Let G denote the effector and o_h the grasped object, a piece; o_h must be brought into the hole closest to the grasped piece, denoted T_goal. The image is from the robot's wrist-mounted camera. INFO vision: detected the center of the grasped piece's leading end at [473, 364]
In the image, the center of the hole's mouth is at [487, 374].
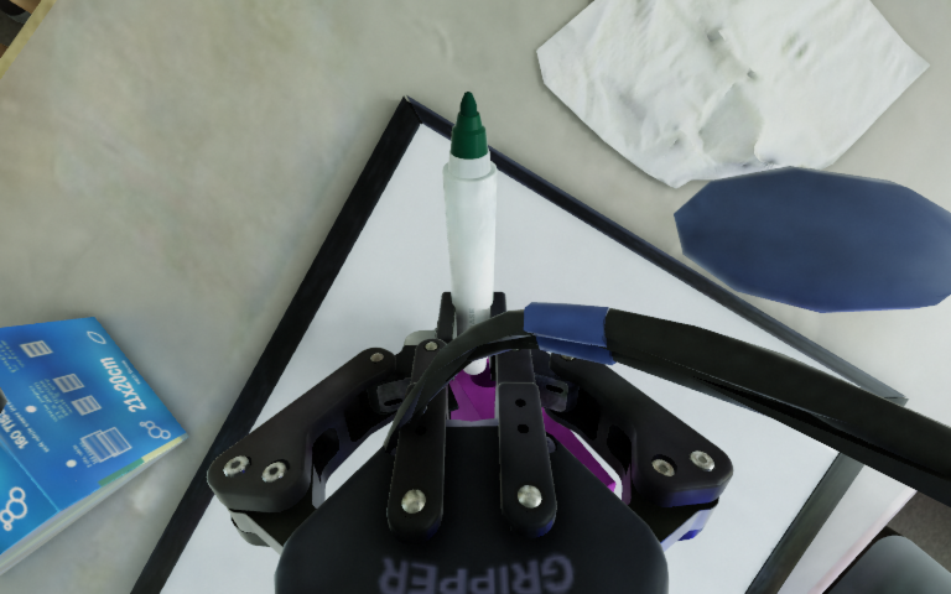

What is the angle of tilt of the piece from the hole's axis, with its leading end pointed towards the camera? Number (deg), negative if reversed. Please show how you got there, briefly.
If it were straight, the piece would be seen about 50° from end-on
It's seen about 33° from end-on
Its rear end leans 50 - 33 = 17° closer to the camera, so its leading end points farther from the camera
So: -17
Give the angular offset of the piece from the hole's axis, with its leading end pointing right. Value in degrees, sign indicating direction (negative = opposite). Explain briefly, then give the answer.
Leading end at [473, 364]
50 mm back along its center line: [472, 301]
If it were straight, that would be at [472, 282]
The difference has a component of 0.2 px right
At about 2.2 px/mm, that's 0.2 / 2.2 = 0.1 mm
Its rear end leans asin(0.1 / 50) = 0° that way
So: 0
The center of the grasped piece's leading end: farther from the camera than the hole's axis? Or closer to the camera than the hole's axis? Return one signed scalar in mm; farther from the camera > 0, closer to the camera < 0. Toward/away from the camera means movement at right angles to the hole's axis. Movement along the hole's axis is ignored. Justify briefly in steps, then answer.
Leading end at [473, 364], hole at [487, 374]
Gap along the axis ≈ 3.2 mm
Pushed straight in, it lands at [473, 369]
Its miss has a component of 5.1 px farther from the camera
Scale that way ≈ 1.26 px/mm
Offset = 5.1 / 1.26 = 4.0 mm
So: 4.0
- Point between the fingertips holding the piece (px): [472, 310]
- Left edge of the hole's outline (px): [469, 374]
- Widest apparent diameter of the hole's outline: 36 px
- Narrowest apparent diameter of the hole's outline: 24 px
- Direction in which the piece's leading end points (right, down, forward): [0.01, 0.69, 0.72]
